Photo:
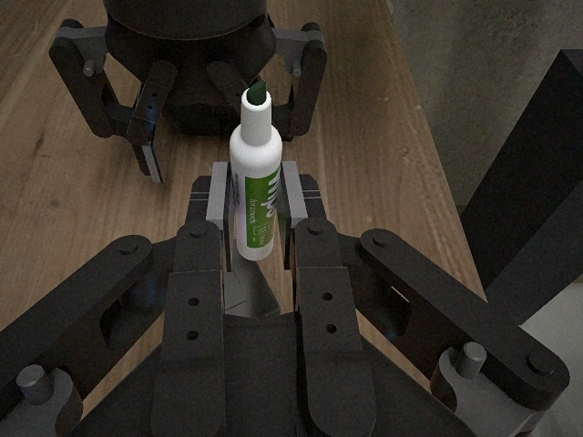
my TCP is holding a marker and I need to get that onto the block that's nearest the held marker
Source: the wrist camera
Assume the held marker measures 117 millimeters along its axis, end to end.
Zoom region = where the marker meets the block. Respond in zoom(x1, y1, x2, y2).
zoom(110, 70, 420, 380)
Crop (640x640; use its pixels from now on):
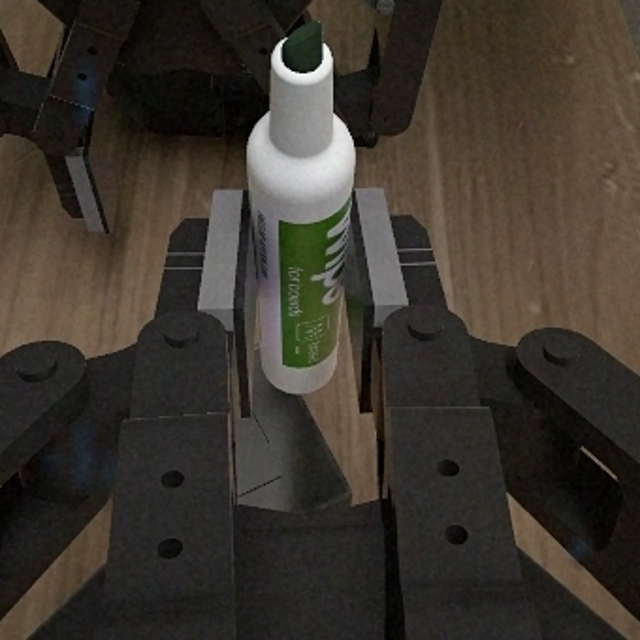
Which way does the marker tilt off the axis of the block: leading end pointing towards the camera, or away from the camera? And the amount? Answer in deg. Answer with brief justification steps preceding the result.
If it were straight, the marker would be seen about 34° from end-on
It's seen about 20° from end-on
Its top leans 34 - 20 = 14° towards the camera, so its leading end points away from the camera
Answer: Away, 14°
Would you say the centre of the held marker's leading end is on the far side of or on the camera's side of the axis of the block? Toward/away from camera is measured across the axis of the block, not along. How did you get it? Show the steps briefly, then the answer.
Leading end at x=299, y=359, block at x=217, y=449
Gap along the axis ≈ 28.9 mm
Pushed straight on, it lands at x=300, y=418
Its miss has a component of 20.2 px away from the camera
Scale that way ≈ 3.34 px/mm
Offset = 20.2 / 3.34 = 6.0 mm
Answer: Far side
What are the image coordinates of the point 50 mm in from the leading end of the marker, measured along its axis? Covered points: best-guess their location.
x=299, y=267
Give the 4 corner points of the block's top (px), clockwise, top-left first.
x=85, y=407, x=271, y=337, x=355, y=493, x=151, y=585
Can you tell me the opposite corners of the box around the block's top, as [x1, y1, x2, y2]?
[85, 337, 355, 585]
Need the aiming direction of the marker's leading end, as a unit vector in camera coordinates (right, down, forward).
[-0.08, 0.40, 0.91]
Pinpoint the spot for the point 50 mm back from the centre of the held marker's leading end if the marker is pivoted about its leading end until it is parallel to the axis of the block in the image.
x=294, y=218
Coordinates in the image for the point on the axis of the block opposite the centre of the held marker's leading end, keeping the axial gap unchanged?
x=206, y=391
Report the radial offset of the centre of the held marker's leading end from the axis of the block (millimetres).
23.4 mm
